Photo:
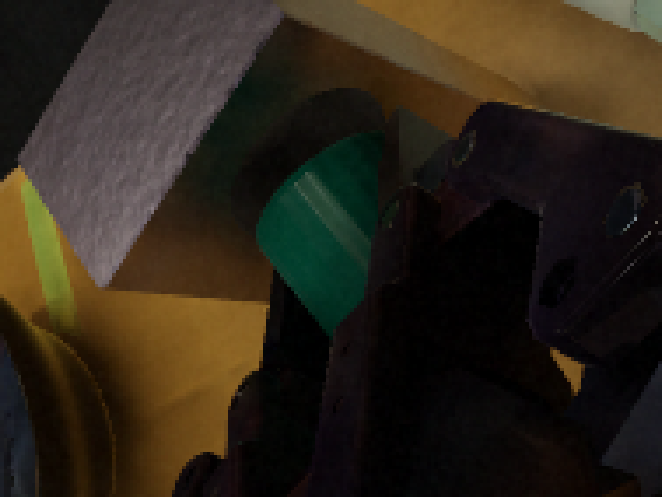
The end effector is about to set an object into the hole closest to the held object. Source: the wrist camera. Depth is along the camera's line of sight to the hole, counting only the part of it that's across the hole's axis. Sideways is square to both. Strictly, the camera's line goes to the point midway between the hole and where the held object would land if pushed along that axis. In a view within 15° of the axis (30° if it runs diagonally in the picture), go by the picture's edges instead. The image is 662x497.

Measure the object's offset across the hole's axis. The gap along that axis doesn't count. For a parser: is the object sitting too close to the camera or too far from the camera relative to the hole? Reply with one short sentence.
It is too far from the camera.
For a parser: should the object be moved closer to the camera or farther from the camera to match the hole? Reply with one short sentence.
It should be moved closer to the camera.
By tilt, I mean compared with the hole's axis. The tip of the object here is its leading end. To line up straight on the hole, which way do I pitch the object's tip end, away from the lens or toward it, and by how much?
Away from the lens, 10°
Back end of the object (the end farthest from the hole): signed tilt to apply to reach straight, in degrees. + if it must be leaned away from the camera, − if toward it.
-10°
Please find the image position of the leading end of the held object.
(326, 189)
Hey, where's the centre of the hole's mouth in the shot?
(310, 165)
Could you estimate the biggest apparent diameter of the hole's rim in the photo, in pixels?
188
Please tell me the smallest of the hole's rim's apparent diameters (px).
106
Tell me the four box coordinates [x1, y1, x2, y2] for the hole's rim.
[230, 87, 384, 238]
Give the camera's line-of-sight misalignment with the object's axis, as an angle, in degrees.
67
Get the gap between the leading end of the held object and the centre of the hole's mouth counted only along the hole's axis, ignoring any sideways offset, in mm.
5.2
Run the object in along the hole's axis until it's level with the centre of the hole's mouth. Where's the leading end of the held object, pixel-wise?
(310, 173)
